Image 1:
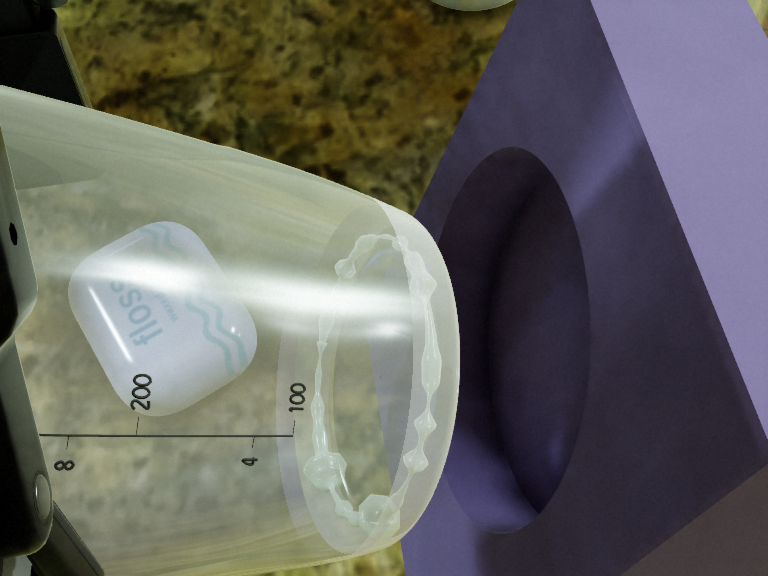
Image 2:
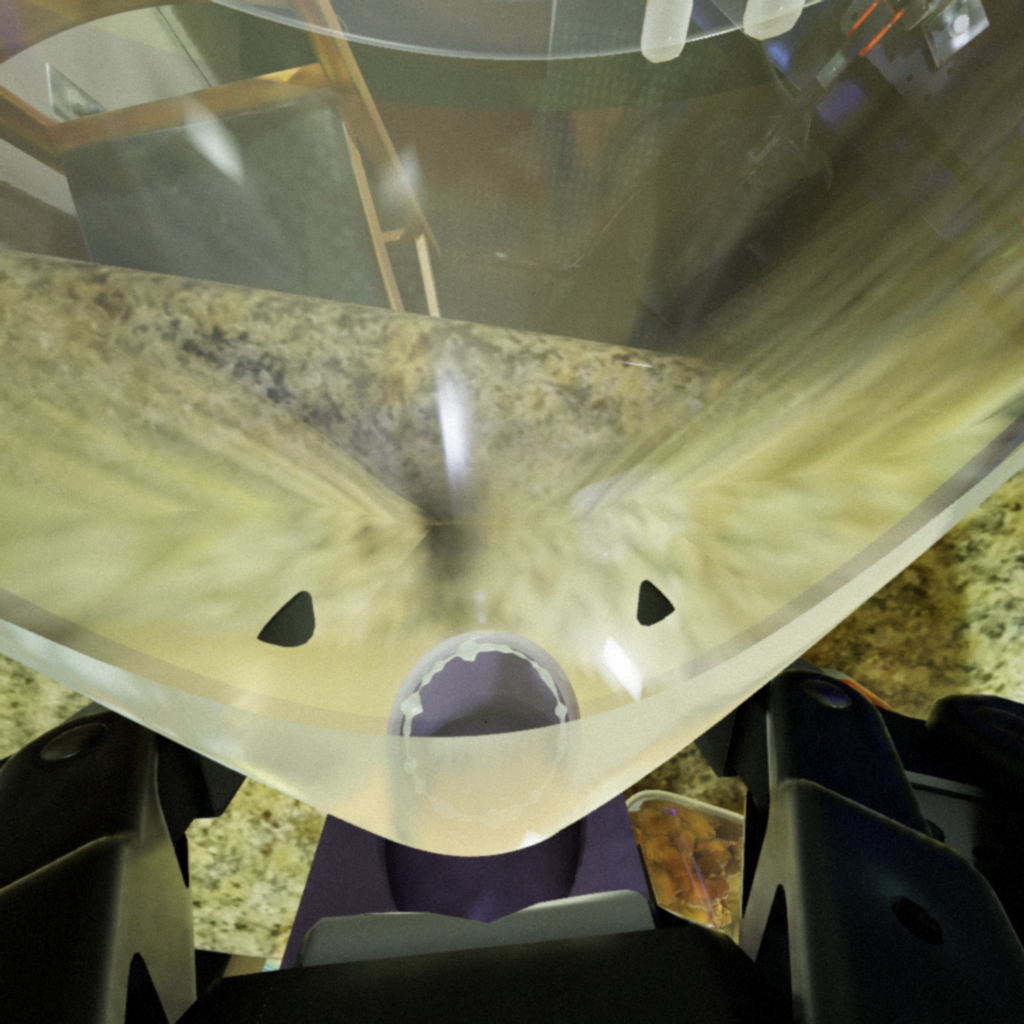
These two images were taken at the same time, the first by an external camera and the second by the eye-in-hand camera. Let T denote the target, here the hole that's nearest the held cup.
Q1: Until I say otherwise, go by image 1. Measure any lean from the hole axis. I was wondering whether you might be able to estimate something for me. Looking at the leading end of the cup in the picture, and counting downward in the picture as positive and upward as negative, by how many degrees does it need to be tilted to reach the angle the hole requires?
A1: -3°

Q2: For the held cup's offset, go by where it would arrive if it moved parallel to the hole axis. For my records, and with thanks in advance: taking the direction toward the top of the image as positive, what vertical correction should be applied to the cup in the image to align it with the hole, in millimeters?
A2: +8.4 mm

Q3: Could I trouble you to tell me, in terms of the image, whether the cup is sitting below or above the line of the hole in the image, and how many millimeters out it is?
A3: Below, 8.4 mm

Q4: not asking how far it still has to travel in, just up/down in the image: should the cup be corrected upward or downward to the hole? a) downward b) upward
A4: b

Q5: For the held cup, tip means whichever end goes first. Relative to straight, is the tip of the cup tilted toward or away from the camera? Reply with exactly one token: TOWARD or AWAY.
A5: AWAY

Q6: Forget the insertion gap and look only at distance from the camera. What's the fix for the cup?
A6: Move it toward the camera.

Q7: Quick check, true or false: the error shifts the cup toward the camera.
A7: False
